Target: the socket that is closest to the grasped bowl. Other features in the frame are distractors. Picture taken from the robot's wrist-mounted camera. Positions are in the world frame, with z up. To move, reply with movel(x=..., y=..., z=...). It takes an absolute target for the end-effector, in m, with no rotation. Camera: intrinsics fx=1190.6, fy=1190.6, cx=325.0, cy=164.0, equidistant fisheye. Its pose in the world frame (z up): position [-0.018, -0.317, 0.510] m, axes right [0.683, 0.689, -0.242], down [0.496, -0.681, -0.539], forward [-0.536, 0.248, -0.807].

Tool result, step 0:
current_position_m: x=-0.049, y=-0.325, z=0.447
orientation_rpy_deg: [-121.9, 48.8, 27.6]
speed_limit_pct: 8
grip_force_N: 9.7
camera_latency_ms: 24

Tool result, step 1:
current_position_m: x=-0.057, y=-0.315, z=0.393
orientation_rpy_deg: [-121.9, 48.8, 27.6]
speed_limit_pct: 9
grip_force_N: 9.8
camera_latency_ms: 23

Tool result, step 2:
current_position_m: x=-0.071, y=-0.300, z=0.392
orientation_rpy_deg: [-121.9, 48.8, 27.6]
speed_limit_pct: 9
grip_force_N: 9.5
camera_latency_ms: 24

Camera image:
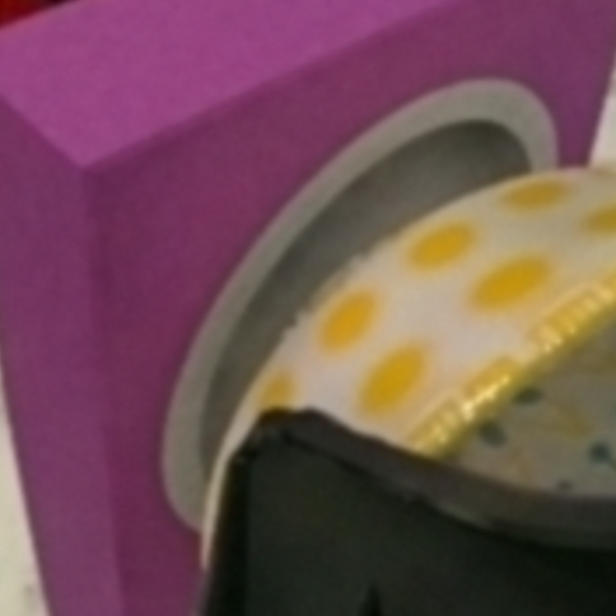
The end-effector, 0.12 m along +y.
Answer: movel(x=-0.071, y=-0.180, z=0.392)
